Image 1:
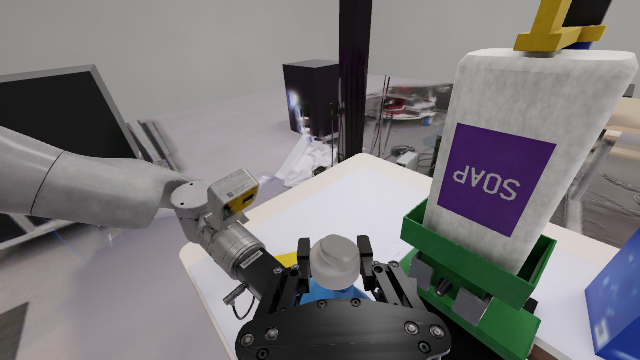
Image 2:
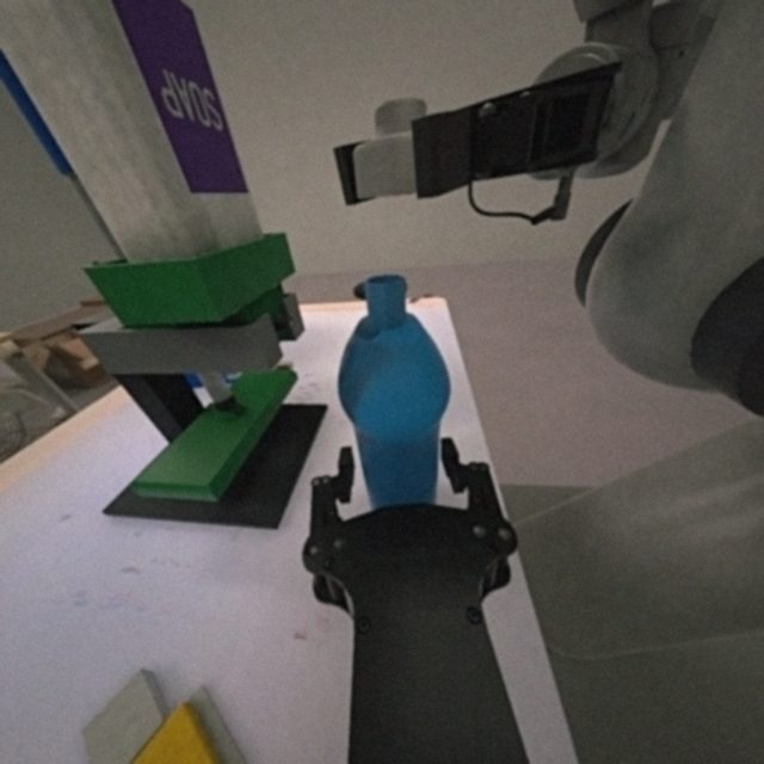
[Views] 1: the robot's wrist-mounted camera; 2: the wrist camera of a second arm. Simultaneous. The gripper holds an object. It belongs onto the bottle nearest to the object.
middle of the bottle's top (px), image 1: (341, 283)
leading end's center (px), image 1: (335, 267)
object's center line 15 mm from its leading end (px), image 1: (334, 252)
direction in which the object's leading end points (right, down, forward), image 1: [0.06, 0.84, 0.55]
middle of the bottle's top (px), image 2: (384, 279)
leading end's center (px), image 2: (402, 194)
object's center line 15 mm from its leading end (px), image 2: (400, 141)
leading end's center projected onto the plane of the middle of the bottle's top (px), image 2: (404, 276)
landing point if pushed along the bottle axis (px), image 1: (336, 293)
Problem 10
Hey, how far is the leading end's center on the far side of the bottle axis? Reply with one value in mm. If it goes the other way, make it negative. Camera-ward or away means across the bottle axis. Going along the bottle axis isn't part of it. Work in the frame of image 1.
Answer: -8.1
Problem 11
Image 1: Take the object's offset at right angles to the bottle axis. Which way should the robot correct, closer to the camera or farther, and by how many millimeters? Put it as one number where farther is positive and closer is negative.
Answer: +8.1 mm
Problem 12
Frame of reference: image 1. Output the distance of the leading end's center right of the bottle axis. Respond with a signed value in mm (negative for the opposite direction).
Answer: -4.5
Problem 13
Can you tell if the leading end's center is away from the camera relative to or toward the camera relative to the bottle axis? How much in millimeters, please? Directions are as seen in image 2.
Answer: 2.1 mm away
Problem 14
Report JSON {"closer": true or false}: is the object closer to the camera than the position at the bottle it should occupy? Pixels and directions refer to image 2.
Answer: {"closer": false}
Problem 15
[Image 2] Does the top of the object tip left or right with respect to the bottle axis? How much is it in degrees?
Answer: 0 degrees
